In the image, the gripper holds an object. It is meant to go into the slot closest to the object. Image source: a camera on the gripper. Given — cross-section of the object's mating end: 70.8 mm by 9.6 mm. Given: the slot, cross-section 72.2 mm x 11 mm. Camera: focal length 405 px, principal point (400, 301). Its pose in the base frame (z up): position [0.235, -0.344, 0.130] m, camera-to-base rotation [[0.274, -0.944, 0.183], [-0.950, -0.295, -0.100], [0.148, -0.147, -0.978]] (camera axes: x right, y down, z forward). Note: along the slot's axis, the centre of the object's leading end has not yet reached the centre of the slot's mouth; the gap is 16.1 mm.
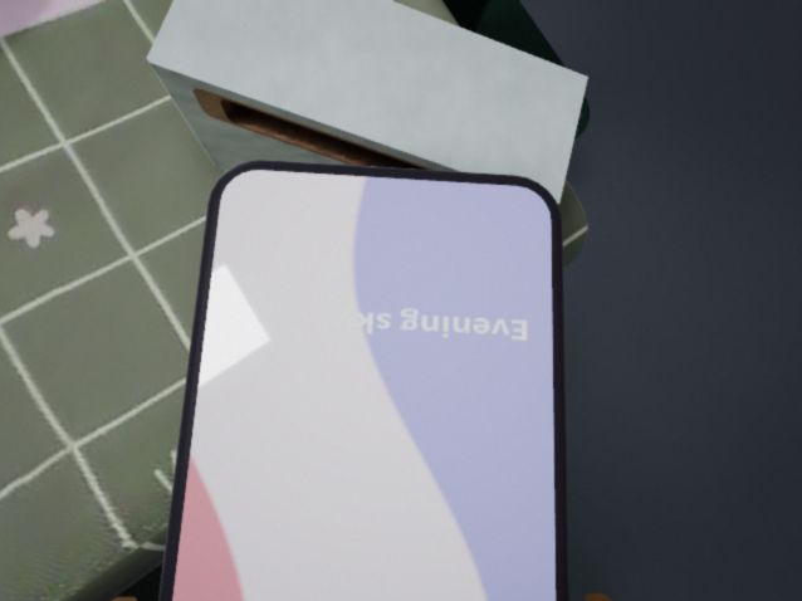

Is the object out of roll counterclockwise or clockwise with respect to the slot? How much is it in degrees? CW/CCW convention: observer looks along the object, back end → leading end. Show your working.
Across its leading end, its midline runs from (242, 165) to (533, 182)
Matched to the slot, that would run from (238, 157) to (527, 189)
So it's rolled about 6° counterclockwise
Answer: counterclockwise, 6 deg

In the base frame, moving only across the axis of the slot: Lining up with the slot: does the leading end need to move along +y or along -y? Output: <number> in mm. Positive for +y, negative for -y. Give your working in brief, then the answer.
Move right ≈ -10.3 mm, along [0.00, -1.00, -0.08]
Move farther from the camera ≈ 28.8 mm, along [0.00, 0.08, -1.00]
y: -10.3 × -1.0 + 28.8 × 0.08 = 12.6 mm
Answer: 12.6

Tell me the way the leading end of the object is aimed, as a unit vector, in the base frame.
[0.97, 0.23, 0.00]

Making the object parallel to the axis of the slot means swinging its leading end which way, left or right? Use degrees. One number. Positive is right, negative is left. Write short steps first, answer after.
Leading end at (390, 174)
50 mm back along its center line: (377, 419)
If it were straight, that would be at (315, 410)
The difference has a component of 61.2 px right
At about 5.24 px/mm, that's 61.2 / 5.24 = 11.7 mm
Its back end leans asin(11.7 / 50) = 14° that way, so its leading end points left
Answer: 14

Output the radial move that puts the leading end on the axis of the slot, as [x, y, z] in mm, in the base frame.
[0.0, 12.7, -27.9]

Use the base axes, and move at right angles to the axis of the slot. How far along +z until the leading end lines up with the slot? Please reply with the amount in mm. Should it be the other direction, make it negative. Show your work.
Move right ≈ -10.3 mm, along [0.00, -1.00, -0.08]
Move farther from the camera ≈ 28.8 mm, along [0.00, 0.08, -1.00]
z: -10.3 × -0.08 + 28.8 × -1.0 = -28.0 mm
Answer: -28.0

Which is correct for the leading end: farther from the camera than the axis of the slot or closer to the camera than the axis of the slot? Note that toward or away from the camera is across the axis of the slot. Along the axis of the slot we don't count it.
closer

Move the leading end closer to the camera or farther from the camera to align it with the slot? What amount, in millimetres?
farther, 28.8 mm
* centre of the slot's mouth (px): (350, 153)
